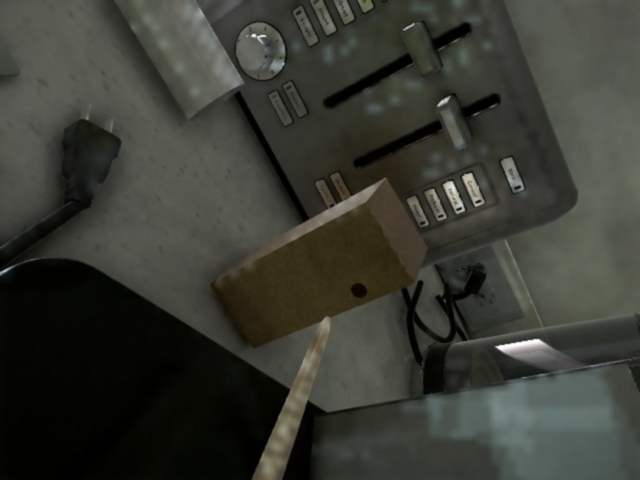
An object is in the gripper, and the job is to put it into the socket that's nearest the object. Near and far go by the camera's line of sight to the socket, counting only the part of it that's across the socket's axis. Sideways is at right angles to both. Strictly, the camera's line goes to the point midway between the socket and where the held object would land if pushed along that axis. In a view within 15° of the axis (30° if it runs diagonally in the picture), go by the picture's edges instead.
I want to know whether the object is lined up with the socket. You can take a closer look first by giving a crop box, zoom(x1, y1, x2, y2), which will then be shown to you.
zoom(290, 240, 400, 350)
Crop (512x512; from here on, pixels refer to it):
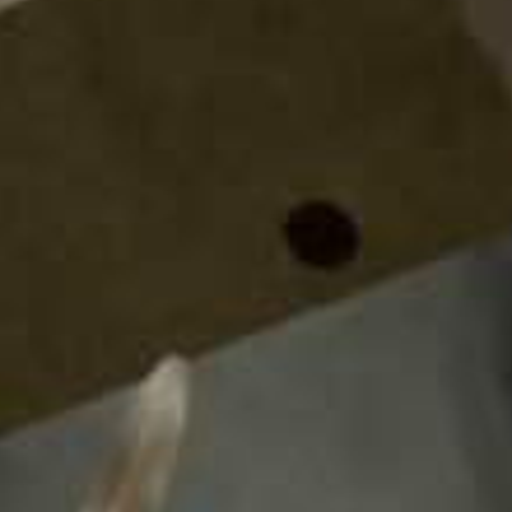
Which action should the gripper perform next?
Swing the object's back end 4° to the left and 19° further from the camera, pivoting on its leading end. Move the object 6.0 mm to the right and 2.8 mm nearer to the camera. Then guide it straight in.
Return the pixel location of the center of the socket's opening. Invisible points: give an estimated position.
(320, 235)
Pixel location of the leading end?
(175, 366)
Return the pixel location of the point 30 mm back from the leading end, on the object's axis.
(134, 475)
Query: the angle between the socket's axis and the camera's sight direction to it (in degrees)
33°
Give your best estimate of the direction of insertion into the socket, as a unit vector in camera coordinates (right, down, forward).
[0.34, -0.38, 0.86]
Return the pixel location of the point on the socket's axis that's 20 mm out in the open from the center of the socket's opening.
(268, 327)
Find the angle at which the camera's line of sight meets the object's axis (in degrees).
19°
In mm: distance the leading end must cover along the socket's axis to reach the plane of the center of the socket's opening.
30.0 mm
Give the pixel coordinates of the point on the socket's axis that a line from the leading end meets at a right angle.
(239, 378)
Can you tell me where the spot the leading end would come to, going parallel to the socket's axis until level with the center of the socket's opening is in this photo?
(263, 225)
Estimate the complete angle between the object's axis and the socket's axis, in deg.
19°
